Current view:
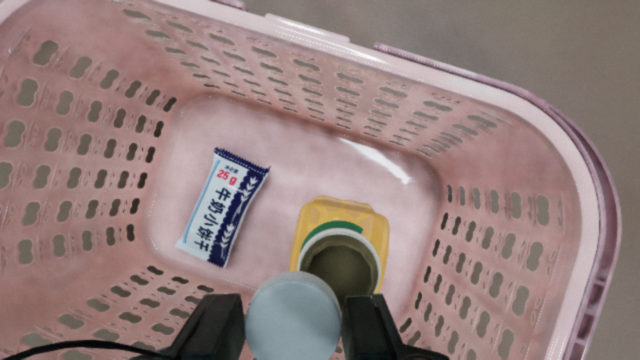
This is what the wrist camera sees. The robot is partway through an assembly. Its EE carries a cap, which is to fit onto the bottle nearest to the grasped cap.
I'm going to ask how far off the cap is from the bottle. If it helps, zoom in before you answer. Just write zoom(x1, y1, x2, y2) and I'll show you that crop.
zoom(170, 100, 430, 360)
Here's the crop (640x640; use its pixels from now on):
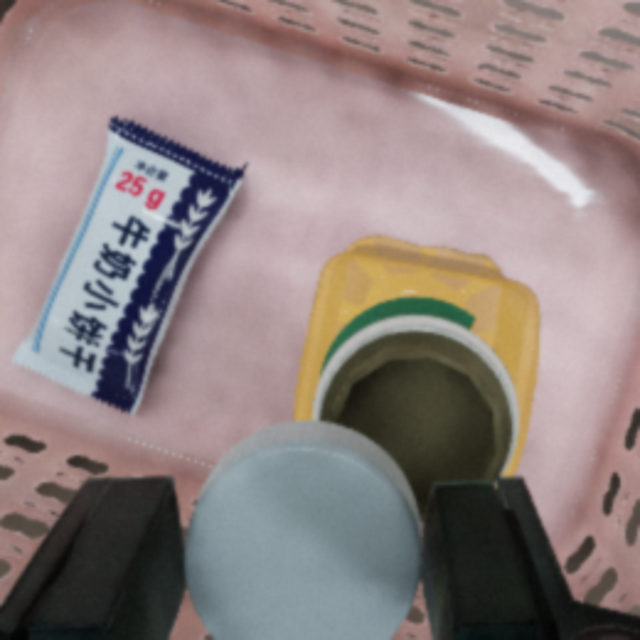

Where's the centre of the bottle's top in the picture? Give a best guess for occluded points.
(415, 437)

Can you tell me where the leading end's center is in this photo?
(306, 534)

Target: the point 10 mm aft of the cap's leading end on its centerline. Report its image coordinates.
(303, 554)

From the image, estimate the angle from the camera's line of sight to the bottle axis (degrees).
14°

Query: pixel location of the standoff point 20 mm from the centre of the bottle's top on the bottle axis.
(414, 467)

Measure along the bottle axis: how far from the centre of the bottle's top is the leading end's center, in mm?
Unclear from nearly end-on: probably 11 to 31 mm. A side view would help.

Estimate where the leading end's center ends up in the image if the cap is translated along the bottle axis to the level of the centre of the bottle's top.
(317, 500)

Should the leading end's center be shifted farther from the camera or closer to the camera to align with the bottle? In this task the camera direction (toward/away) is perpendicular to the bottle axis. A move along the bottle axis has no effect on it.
Closer

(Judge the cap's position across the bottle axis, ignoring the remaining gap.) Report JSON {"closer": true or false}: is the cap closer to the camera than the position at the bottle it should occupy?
{"closer": false}

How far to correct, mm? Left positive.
-15.7 mm

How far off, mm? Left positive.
15.7 mm

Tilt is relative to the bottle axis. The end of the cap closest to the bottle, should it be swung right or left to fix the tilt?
It should be swung right.
